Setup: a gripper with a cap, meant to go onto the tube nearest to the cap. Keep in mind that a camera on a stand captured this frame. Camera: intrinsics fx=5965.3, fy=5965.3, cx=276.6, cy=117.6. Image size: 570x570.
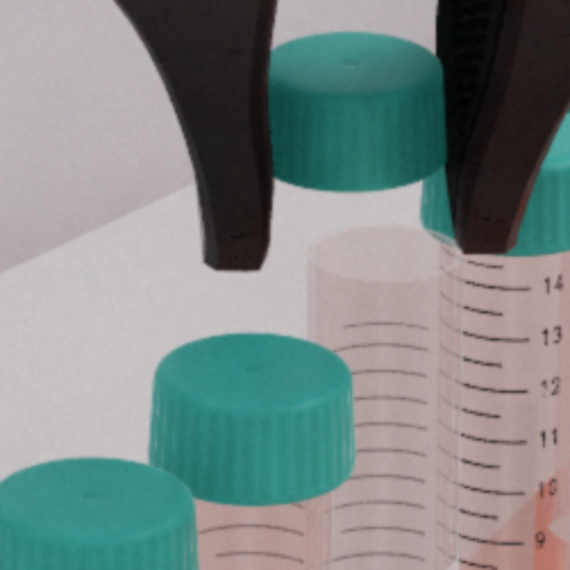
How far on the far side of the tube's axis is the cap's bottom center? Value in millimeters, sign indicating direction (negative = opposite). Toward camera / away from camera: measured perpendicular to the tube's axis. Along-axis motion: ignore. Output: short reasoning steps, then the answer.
Bottom at [349, 154], tube at [385, 252]
Gap along the axis ≈ 8.3 mm
Pushed straight on, it lands at [349, 226]
Its miss has a component of 25.2 px further from the camera
Scale that way ≈ 3.42 px/mm
Offset = 25.2 / 3.42 = 7.4 mm
=> 7.4

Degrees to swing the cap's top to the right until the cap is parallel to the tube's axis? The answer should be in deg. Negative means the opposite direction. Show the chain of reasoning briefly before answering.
Bottom at [349, 154]
10 mm back along its center line: [350, 68]
If it were straight, that would be at [350, 67]
The difference has a component of 0.9 px to the left
At about 9.33 px/mm, that's 0.9 / 9.33 = 0.1 mm
Its top leans asin(0.1 / 10) = 1° that way, so its bottom points to the right
=> 1

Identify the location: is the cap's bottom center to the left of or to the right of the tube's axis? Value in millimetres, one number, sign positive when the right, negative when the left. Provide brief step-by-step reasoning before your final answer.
Bottom at [349, 154], tube at [385, 252]
Gap along the axis ≈ 8.3 mm
Pushed straight on, it lands at [349, 226]
Its miss has a component of 37.0 px to the left
Scale that way ≈ 9.29 px/mm
Offset = 37.0 / 9.29 = 4.0 mm
=> -4.0
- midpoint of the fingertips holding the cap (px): [350, 192]
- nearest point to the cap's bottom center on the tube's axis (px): [386, 179]
